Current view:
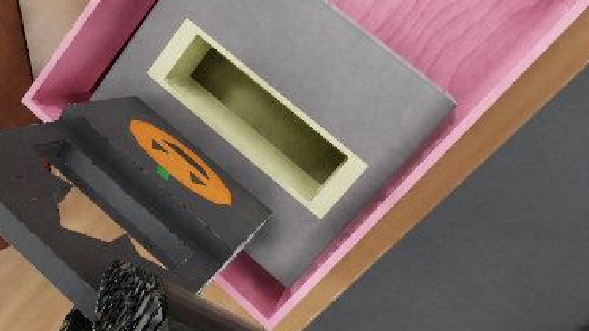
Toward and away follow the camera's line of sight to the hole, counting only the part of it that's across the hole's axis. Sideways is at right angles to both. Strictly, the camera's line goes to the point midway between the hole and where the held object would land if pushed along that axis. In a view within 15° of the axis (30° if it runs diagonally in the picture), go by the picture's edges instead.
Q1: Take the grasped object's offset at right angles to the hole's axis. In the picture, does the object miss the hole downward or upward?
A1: It misses downward in the picture.

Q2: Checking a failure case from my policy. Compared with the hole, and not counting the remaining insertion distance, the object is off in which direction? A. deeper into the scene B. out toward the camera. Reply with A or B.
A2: A
